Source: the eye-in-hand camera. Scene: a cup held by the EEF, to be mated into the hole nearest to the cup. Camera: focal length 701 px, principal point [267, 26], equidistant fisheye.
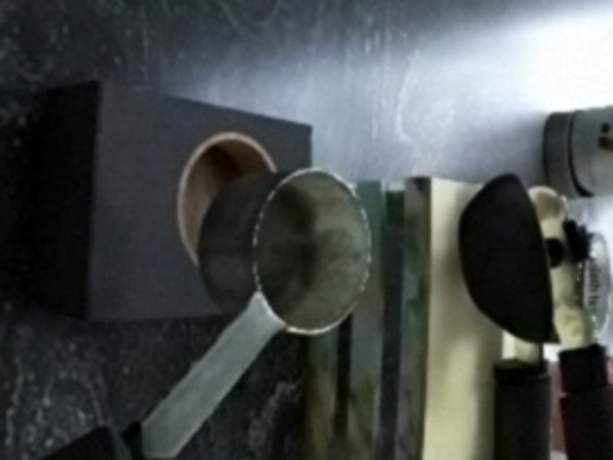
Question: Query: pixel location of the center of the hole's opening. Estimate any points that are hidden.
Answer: [234, 207]

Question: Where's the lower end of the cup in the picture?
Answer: [254, 249]

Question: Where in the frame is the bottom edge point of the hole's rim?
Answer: [232, 276]

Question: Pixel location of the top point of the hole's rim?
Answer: [236, 139]

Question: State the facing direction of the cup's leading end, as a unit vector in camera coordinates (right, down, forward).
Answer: [-0.67, 0.21, 0.72]

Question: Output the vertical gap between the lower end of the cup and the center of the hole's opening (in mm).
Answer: 29.7 mm

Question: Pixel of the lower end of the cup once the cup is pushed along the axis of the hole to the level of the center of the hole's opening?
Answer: [182, 244]

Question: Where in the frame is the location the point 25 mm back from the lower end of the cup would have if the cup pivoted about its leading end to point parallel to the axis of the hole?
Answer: [327, 252]

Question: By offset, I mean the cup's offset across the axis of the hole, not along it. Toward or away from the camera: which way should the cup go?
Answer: Away from the camera

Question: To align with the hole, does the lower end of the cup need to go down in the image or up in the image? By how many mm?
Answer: Up, 12.4 mm

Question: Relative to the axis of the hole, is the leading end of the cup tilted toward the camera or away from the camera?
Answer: Away

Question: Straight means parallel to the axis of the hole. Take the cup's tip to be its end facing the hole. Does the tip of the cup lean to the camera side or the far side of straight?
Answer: It leans to the far side, by 6.7°.
